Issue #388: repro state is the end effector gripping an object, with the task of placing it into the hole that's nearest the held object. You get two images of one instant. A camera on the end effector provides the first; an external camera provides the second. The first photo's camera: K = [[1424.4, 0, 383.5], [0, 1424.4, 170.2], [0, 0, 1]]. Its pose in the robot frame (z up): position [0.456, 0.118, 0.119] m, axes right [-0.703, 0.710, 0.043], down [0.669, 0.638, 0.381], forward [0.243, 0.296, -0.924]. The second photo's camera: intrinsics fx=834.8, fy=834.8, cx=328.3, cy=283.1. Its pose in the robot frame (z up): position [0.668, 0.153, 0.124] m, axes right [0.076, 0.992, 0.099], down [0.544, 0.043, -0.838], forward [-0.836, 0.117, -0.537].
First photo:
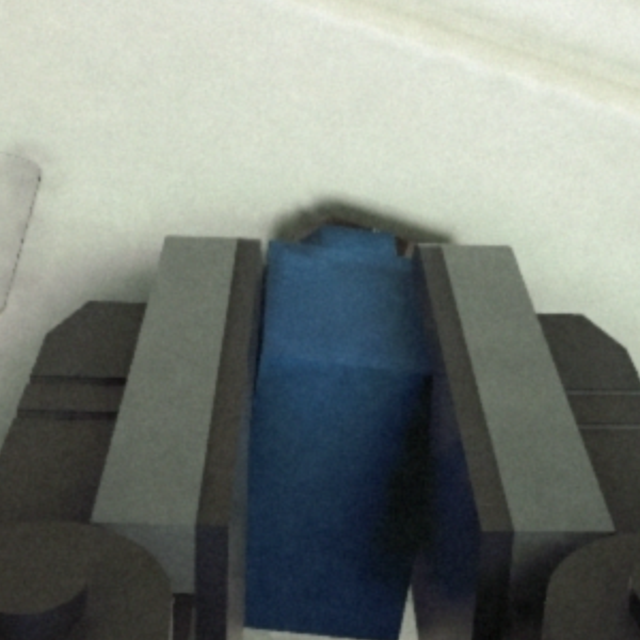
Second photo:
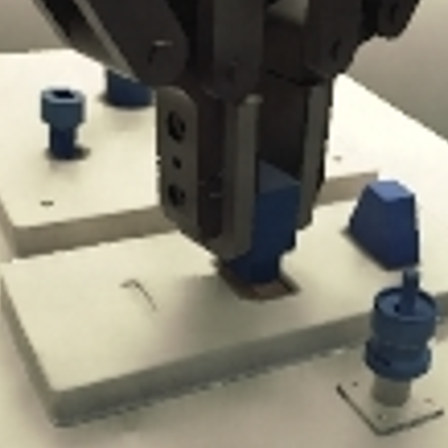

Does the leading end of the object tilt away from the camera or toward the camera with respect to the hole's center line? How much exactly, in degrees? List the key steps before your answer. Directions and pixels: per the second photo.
If it were straight, the object would be seen about 58° from end-on
It's seen about 59° from end-on
Its back end leans 59 - 58 = 1° away from the camera, so its leading end points toward the camera
Answer: toward, 1°
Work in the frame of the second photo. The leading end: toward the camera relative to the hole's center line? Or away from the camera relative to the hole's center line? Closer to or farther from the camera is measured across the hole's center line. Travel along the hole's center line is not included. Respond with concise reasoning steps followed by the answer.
The second photo: leading end at (246, 268), hole at (252, 274)
The first photo: leading end at (330, 319), hole at (332, 334)
Let g be the gap along the axis, d the offset away from the second photo's camera, and s the offset to the right in the second photo
s ≈ -1.5 mm
In the second photo it looks 1.2 mm out along the axis: 0.85 g + 0.53 d = 1.2
In the first photo it looks -1.3 mm out along the axis: 0.48 g - 0.6 d + 0.63 s = -1.3
Solving: g = 0.7 mm, d = 1.1 mm
Answer: away
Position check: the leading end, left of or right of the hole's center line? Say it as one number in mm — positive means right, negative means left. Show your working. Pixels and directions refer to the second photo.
Leading end at (246, 268), hole at (252, 274)
Gap along the axis ≈ 0.7 mm
Pushed straight in, it lands at (246, 271)
Its miss has a component of 6.0 px left
Scale that way ≈ 4.14 px/mm
Offset = 6.0 / 4.14 = 1.4 mm
Answer: -1.4
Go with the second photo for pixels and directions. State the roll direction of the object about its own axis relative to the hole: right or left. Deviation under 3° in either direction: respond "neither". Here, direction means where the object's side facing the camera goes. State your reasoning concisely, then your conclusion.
Across its leading end, its midline runs from (233, 273) to (260, 264)
Matched to the hole, that would run from (231, 271) to (261, 265)
So it's rolled about 10° right
Answer: right
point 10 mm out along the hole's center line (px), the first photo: (334, 398)
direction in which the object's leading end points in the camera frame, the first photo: [-0.05, -0.37, 0.93]
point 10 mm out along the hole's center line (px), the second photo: (254, 238)
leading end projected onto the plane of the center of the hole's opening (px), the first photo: (330, 315)
